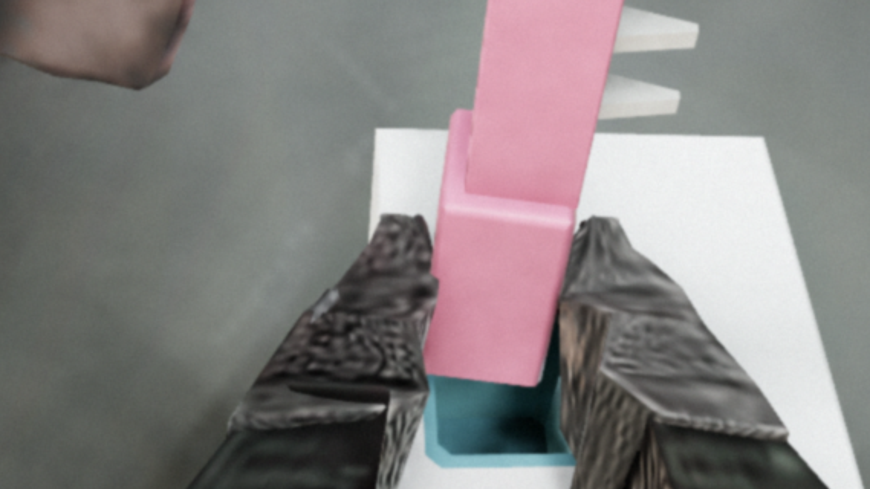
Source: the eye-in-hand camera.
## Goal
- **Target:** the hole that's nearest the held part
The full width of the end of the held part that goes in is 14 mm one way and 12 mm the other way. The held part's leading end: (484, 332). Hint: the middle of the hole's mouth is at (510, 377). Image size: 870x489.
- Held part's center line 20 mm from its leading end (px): (507, 192)
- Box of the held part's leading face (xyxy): [418, 274, 544, 393]
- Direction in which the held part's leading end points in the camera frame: [-0.12, 0.70, 0.71]
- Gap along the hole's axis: 3.1 mm
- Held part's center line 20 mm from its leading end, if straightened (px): (508, 207)
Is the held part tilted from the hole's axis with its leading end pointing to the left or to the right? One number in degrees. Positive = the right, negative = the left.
1.2
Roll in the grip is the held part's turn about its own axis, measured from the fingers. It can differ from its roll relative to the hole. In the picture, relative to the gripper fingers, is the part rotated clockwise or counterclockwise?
It's rotated clockwise.
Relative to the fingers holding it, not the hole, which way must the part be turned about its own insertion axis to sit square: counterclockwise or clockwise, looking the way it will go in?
Counterclockwise
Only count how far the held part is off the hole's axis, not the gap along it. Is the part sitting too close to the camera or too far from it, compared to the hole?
Too far
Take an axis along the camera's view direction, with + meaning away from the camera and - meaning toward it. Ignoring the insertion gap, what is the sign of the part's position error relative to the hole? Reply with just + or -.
+
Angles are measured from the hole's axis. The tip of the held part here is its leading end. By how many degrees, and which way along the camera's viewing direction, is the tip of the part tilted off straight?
5.3° toward the camera
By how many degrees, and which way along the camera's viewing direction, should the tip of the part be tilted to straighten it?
5.3° away from the camera
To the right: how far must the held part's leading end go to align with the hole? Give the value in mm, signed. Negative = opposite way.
3.6
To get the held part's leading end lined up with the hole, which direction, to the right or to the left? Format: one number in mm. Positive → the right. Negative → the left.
3.6
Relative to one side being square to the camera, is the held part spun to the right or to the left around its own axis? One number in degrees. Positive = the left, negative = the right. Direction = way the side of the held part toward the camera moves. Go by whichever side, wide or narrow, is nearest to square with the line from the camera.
-3.0
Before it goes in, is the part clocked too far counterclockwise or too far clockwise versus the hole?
clockwise
